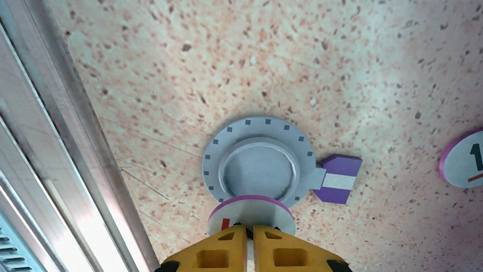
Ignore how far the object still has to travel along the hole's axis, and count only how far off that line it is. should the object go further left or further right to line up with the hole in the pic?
further right
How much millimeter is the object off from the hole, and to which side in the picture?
7 mm to the left
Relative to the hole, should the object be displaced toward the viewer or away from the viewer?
Toward the viewer
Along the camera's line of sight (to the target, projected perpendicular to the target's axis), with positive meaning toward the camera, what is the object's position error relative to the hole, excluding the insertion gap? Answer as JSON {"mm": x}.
{"mm": -6}
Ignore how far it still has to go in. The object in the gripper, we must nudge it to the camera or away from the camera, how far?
To the camera, 6 mm.
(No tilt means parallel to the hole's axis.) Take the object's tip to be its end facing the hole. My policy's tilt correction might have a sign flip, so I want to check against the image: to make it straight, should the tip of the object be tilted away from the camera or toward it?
The tip should be tilted away from the camera.
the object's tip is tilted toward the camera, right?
yes
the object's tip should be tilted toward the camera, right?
no
